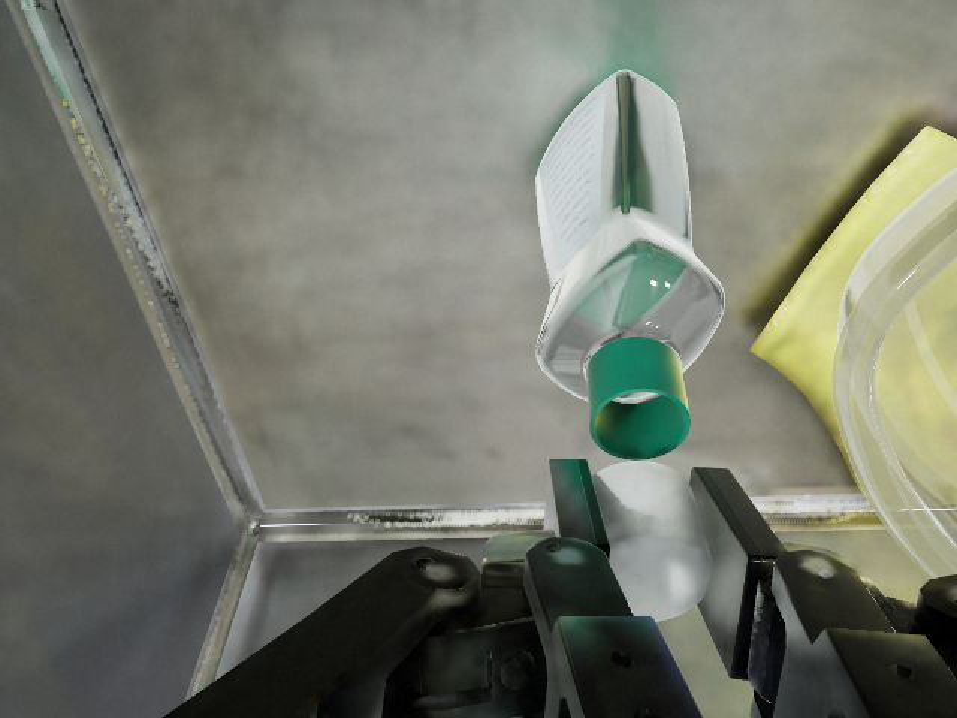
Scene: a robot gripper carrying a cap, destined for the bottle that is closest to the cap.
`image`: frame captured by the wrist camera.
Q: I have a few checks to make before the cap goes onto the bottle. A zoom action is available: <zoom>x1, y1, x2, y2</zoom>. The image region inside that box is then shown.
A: <zoom>470, 350, 770, 650</zoom>
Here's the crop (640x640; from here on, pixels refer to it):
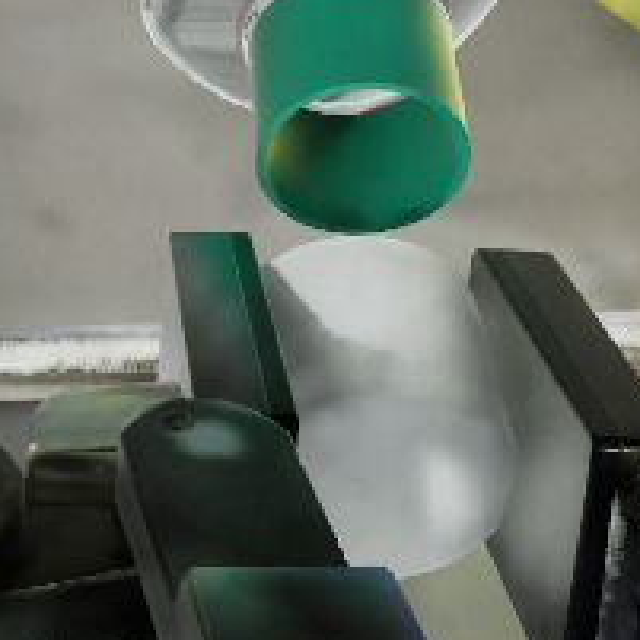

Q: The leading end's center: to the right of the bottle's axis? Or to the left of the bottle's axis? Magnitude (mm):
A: Left, 3.1 mm

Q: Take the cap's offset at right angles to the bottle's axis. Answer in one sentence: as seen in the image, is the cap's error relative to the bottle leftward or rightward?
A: Its error is leftward.

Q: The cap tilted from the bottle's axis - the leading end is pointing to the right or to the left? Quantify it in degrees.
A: Left, 3.9 degrees

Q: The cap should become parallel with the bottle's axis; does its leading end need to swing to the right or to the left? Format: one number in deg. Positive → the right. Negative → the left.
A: 3.9

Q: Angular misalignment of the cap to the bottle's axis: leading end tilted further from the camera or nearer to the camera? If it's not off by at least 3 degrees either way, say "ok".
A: Further

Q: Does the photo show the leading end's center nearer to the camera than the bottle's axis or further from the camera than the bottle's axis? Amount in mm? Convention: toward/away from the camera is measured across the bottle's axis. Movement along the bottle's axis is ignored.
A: Further, 3.8 mm

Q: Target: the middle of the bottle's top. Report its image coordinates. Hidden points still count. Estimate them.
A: [362, 161]

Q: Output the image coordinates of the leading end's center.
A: [348, 331]

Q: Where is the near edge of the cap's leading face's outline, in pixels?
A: [335, 235]

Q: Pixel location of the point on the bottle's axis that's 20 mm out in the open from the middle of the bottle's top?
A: [383, 325]

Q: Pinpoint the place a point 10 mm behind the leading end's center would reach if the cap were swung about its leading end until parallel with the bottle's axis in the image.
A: [357, 422]

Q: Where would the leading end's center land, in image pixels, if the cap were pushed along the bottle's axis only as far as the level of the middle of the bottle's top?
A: [333, 192]

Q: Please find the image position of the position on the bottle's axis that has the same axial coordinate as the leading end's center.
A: [380, 300]

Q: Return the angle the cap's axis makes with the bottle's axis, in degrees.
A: 6.6 degrees
